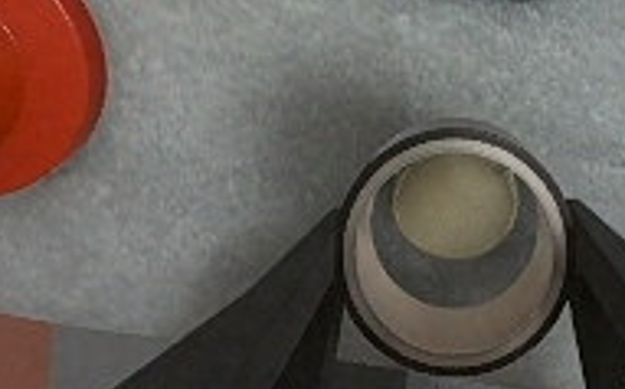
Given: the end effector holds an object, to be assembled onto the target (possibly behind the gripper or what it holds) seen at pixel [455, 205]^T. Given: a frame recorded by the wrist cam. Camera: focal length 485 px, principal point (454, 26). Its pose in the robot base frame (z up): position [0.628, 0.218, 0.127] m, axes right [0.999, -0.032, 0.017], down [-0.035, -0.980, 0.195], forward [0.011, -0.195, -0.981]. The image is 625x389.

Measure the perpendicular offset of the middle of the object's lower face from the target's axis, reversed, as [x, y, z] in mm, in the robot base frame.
[0.2, -0.5, 0.0]

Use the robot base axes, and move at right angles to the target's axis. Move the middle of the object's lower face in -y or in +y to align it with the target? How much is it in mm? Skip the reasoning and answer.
0 mm

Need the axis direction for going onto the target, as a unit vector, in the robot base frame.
[0.00, 0.00, -1.00]

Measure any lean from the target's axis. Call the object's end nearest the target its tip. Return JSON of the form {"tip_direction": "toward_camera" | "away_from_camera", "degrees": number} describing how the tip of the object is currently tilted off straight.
{"tip_direction": "away_from_camera", "degrees": 14}
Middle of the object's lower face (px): (454, 221)
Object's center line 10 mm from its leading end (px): (454, 238)
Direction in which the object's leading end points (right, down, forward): [0.00, 0.05, 1.00]
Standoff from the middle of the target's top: 8 mm
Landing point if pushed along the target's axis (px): (454, 204)
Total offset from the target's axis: 1 mm
